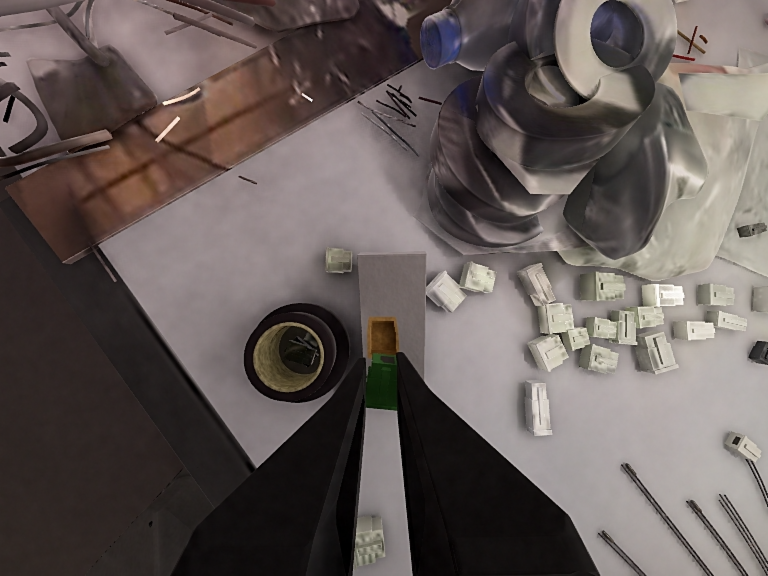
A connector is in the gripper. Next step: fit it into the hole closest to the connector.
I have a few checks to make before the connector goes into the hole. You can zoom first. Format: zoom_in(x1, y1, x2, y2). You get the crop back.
zoom_in(340, 310, 450, 420)
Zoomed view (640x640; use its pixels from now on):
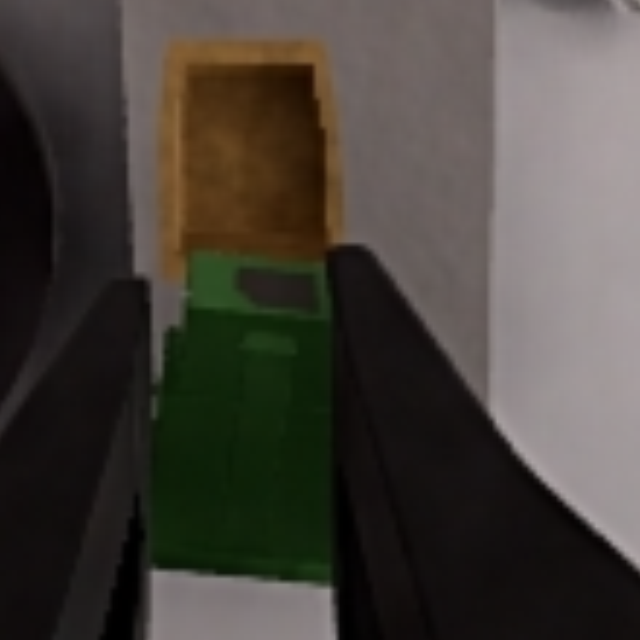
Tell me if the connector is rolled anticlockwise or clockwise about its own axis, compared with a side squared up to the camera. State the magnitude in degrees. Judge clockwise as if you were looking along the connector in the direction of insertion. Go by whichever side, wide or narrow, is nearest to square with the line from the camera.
8 degrees clockwise
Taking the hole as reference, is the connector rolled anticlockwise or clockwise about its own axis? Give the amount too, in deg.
9 degrees clockwise
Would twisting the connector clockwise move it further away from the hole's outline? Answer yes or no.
Yes
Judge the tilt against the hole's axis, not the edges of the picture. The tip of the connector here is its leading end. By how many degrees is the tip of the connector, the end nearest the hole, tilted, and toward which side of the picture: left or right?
5° to the left
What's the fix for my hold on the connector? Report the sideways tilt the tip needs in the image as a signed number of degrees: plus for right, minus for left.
5°
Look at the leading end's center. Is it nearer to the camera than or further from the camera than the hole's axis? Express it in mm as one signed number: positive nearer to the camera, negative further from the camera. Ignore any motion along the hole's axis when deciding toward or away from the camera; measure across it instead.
0.6
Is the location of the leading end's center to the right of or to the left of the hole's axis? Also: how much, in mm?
3.1 mm right
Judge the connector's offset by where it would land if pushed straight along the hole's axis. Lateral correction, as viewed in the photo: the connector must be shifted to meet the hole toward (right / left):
Left
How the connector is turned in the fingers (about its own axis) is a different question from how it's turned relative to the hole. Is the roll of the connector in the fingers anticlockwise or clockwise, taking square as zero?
Clockwise
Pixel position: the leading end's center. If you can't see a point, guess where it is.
[252, 375]
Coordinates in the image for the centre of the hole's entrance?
[249, 164]
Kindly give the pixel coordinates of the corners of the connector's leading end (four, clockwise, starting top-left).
[176, 243], [363, 263], [324, 499], [146, 482]
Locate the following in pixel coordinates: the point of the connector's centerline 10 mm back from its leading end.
[254, 461]
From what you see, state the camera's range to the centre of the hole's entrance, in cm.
15.3 cm
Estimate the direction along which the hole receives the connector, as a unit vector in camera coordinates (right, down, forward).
[0.08, -0.26, 0.96]
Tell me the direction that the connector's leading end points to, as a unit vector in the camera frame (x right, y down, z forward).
[-0.01, -0.28, 0.96]
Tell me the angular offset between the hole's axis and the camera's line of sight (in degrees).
27
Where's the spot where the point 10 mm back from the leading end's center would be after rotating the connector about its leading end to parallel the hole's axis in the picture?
[241, 459]
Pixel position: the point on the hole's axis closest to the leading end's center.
[210, 374]
